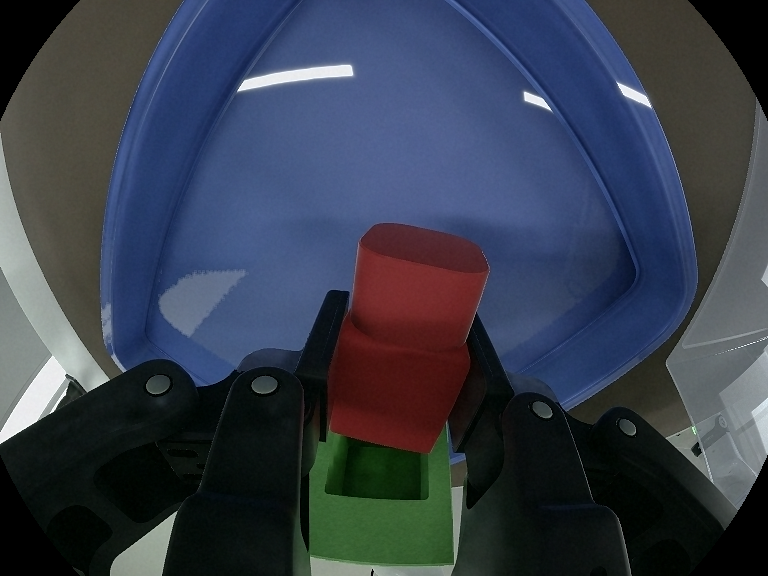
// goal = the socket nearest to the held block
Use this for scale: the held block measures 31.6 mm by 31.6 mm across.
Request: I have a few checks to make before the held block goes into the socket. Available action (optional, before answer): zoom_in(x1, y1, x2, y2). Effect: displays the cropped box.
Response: zoom_in(160, 146, 590, 576)
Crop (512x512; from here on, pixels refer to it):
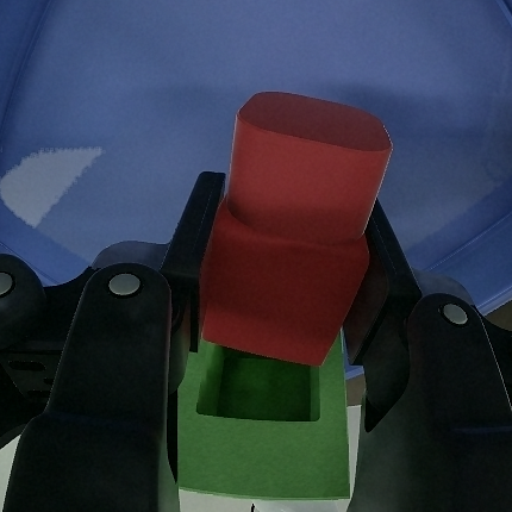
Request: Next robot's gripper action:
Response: Tilt the held block's back end 10 degrees left and 7 degrees towards the camera, pivoting on its leading end. Turn it 7 degrees counterclockwise, as seen from its back end. Shift the held block 3.8 mm left and 12.8 mm towards the camera. Then push it straight in.
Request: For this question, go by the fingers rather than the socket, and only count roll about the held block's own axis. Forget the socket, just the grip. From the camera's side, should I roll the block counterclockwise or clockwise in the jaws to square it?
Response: counterclockwise
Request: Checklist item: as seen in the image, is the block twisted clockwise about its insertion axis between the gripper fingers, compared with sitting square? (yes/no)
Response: Yes
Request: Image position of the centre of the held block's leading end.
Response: (271, 311)
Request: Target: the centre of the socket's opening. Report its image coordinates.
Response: (261, 366)
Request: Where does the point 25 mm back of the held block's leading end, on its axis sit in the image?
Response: (288, 244)
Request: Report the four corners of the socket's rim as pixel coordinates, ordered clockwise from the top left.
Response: (212, 316), (317, 320), (320, 421), (195, 413)
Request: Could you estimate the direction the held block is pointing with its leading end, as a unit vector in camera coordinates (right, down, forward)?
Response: [-0.15, 0.88, 0.45]
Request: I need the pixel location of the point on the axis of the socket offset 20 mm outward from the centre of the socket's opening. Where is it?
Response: (258, 335)
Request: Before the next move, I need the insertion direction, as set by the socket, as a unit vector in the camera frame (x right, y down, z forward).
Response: [0.02, 0.83, 0.56]
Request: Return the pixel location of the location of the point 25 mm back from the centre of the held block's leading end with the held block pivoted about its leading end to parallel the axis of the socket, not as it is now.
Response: (270, 253)
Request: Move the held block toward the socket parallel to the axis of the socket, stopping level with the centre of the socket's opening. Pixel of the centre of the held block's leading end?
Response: (271, 328)
